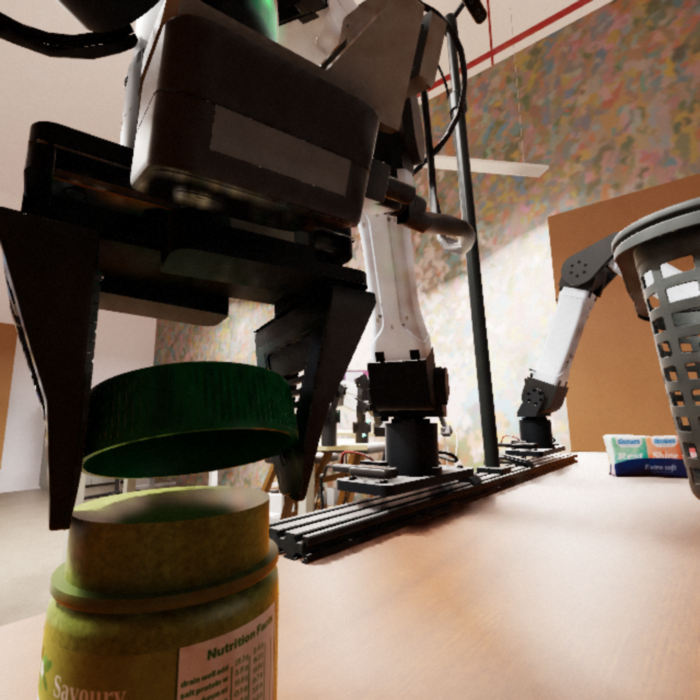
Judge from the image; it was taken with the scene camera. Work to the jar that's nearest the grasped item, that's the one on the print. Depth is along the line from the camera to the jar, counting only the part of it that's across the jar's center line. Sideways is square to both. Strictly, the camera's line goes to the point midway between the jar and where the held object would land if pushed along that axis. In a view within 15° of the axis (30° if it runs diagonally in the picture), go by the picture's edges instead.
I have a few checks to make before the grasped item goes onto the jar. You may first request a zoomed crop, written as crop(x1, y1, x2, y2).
crop(0, 320, 380, 700)
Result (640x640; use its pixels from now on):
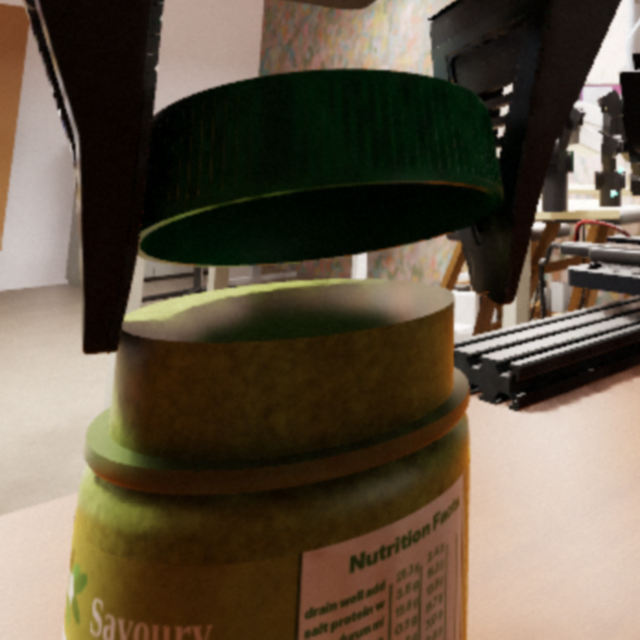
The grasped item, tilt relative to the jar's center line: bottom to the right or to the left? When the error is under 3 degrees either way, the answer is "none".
right
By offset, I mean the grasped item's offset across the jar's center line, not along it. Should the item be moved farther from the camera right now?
Yes
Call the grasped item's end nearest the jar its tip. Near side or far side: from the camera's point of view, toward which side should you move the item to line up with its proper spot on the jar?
Far side
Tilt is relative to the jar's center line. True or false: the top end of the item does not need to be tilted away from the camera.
True
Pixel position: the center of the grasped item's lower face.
(332, 229)
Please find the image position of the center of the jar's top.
(300, 303)
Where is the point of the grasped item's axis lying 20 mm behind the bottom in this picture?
(328, 132)
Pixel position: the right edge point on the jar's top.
(454, 292)
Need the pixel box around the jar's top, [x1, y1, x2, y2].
[118, 279, 454, 339]
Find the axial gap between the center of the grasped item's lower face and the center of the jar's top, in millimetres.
14.3 mm
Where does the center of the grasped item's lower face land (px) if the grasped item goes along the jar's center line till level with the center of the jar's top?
(329, 306)
